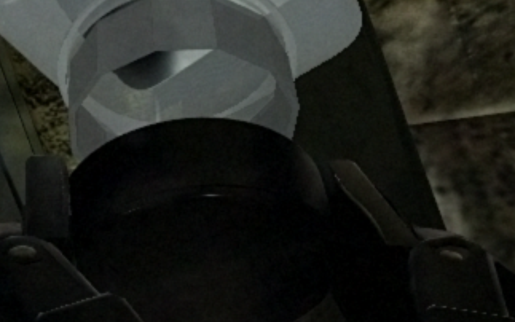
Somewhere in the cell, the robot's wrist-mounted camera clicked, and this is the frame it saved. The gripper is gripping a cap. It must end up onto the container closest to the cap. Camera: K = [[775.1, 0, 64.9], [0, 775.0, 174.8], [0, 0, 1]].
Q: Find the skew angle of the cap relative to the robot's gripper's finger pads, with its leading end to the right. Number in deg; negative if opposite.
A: 0

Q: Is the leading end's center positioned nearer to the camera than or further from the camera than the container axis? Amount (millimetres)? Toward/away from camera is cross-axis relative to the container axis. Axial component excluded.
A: 8 mm further

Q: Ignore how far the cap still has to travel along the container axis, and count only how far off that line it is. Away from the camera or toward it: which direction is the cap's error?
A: Away from the camera.

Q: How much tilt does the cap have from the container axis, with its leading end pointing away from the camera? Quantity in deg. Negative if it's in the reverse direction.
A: -1
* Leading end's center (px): (189, 206)
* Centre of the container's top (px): (181, 131)
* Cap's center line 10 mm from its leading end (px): (194, 246)
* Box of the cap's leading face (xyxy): [59, 116, 321, 276]
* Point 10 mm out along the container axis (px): (184, 166)
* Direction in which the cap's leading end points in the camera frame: [0.00, -0.77, 0.64]
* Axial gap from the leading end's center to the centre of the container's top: 15 mm
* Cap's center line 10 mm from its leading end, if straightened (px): (193, 245)
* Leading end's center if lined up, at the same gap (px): (186, 183)
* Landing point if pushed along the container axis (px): (184, 155)
